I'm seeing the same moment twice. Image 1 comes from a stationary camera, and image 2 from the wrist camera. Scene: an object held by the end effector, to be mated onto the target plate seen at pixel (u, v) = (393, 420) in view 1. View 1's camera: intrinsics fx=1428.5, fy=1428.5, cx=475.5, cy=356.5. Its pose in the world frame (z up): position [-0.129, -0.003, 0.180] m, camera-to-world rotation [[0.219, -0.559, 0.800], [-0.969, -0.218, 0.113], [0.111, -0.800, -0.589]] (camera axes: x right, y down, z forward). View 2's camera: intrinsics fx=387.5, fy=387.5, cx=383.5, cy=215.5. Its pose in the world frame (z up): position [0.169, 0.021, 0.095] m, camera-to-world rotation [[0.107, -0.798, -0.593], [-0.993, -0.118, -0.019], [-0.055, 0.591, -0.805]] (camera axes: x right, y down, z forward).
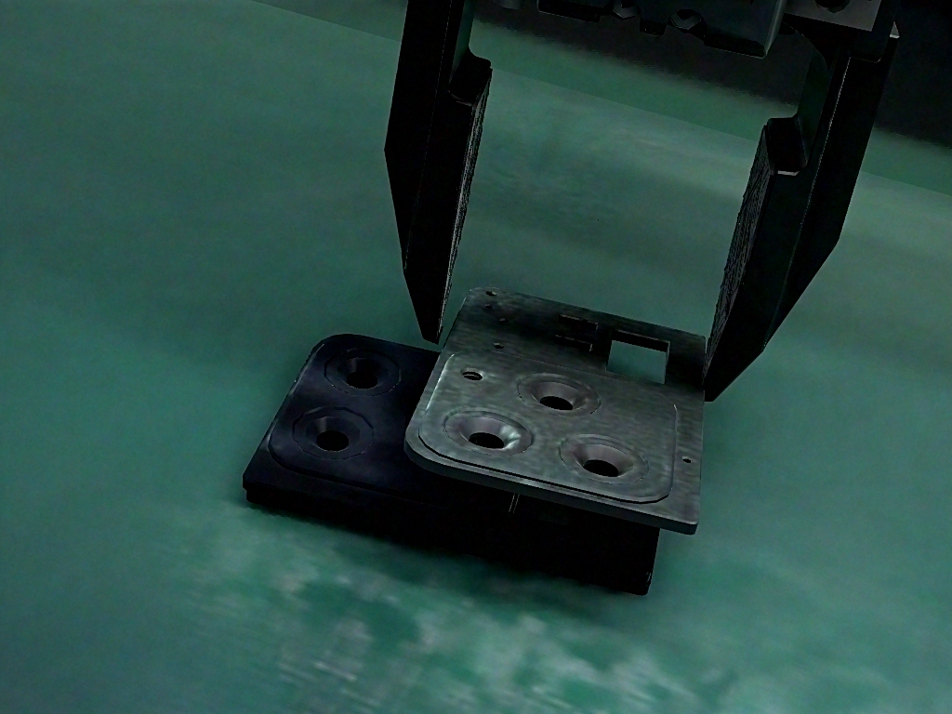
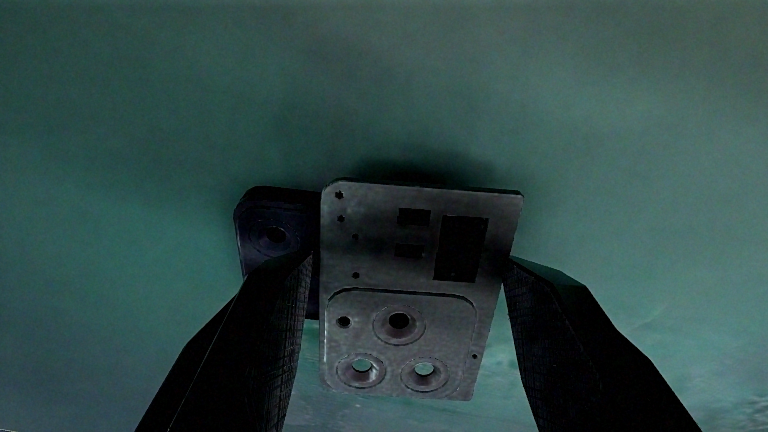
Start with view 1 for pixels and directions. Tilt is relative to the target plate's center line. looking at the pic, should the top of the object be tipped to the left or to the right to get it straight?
left
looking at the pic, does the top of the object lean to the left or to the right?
right
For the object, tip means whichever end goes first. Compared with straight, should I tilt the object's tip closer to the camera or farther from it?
Farther from the camera.
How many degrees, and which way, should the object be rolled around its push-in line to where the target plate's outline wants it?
2° clockwise.
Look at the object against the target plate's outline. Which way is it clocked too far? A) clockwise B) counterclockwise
B
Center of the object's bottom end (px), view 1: (567, 398)
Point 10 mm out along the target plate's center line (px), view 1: (397, 378)
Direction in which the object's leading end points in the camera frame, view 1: [-0.18, 0.88, 0.44]
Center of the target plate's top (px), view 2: (307, 273)
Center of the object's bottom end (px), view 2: (407, 302)
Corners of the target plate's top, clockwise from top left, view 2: (228, 202), (383, 221), (368, 329), (246, 315)
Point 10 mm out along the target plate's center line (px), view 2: (299, 297)
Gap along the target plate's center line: 11.1 mm
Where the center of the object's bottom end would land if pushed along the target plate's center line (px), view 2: (407, 275)
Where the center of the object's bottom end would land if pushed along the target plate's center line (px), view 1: (559, 443)
